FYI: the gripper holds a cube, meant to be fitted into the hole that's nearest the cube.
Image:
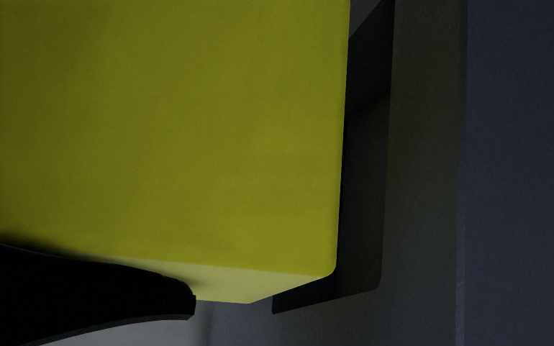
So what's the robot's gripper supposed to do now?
Tilt the cube's back end 2° toward the top of the picture and 2° toward the viewer, pivoting on its leading end. Move the cube 1.8 mm toward the bottom of the picture and 3.1 mm away from the viewer. Then guide it straight in.
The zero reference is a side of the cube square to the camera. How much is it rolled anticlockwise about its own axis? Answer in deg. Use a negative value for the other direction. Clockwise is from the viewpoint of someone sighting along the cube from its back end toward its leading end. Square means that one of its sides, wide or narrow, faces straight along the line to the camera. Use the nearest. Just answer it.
21
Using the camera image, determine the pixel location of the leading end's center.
[296, 158]
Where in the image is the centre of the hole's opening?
[324, 172]
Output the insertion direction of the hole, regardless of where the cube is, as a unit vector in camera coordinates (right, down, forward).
[0.89, 0.17, 0.43]
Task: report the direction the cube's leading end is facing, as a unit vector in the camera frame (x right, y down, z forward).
[0.91, 0.13, 0.39]
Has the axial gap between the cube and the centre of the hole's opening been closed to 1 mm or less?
No
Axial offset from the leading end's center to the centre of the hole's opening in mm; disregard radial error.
8.2 mm
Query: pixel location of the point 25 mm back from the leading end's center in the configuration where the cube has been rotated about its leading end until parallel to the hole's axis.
[180, 131]
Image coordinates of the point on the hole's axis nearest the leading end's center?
[291, 165]
